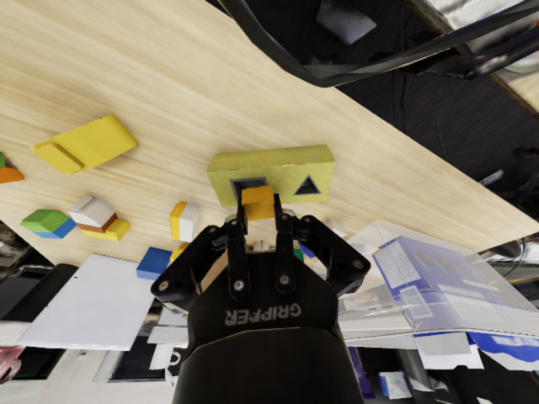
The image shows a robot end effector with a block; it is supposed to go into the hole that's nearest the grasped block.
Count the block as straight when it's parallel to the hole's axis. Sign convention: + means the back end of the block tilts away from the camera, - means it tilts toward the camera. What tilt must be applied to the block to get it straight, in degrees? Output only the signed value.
-5
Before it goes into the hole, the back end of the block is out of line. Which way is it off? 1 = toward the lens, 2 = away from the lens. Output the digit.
2
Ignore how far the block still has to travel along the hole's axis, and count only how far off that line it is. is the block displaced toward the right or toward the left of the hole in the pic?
toward the right
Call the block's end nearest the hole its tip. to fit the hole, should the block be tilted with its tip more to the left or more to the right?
right
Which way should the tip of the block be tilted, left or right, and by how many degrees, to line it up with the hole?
Right, 7 degrees
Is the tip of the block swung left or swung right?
It's swung left.
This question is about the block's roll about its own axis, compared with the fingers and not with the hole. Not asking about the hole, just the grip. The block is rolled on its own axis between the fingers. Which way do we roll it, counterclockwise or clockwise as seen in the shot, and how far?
Clockwise, 4°
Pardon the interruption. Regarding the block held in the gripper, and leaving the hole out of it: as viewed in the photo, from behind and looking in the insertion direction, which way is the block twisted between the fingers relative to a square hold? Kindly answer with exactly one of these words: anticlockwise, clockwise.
anticlockwise
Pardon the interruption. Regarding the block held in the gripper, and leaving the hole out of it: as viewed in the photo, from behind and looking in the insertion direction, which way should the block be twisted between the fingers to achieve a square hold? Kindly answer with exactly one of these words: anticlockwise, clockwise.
clockwise
